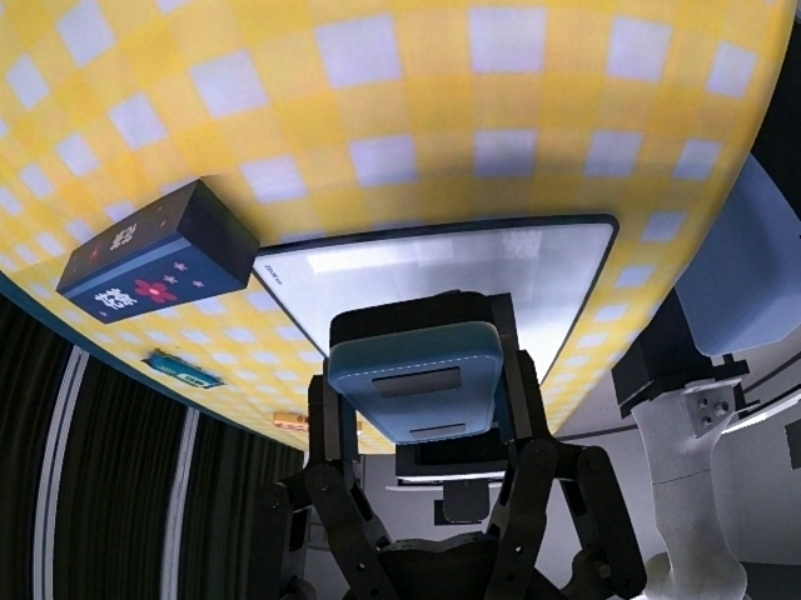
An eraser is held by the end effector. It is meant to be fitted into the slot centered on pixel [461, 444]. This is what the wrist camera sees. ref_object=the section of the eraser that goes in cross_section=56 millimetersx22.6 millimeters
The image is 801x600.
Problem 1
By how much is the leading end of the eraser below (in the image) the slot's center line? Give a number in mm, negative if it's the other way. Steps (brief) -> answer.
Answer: Leading end at (439, 421), slot at (461, 444)
Gap along the axis ≈ 8.2 mm
Pushed straight in, it lands at (441, 424)
Its miss has a component of 21.5 px up in the image
Scale that way ≈ 1.63 px/mm
Offset = 21.5 / 1.63 = 13.2 mm
=> -13.2
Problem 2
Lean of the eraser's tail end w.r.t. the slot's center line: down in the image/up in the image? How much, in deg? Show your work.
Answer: Leading end at (439, 421)
50 mm back along its center line: (430, 395)
If it were straight, that would be at (420, 399)
The difference has a component of 3.3 px up in the image
At about 2.1 px/mm, that's 3.3 / 2.1 = 1.6 mm
Its tail end leans asin(1.6 / 50) = 2° that way, so its leading end points down in the image
=> 2° up
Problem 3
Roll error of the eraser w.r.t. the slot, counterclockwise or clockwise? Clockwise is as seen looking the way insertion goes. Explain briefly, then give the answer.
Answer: Across its leading end, its midline runs from (401, 426) to (478, 415)
Matched to the slot, that would run from (400, 423) to (478, 419)
So it's rolled about 5° counterclockwise
=> Counterclockwise
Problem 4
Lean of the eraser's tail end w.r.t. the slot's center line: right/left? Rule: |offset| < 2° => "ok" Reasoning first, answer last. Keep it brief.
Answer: Leading end at (439, 421)
50 mm back along its center line: (430, 395)
If it were straight, that would be at (420, 399)
The difference has a component of 9.3 px right
At about 2.18 px/mm, that's 9.3 / 2.18 = 4.3 mm
Its tail end leans asin(4.3 / 50) = 5° that way, so its leading end points left
=> Right
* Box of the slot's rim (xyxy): [414, 420, 511, 465]
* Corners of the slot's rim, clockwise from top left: (414, 428), (508, 420), (511, 459), (414, 465)
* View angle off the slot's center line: 11°
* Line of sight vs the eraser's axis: 15°
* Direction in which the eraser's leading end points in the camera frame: [0.18, 0.54, 0.82]
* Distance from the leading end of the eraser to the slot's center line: 17.3 mm
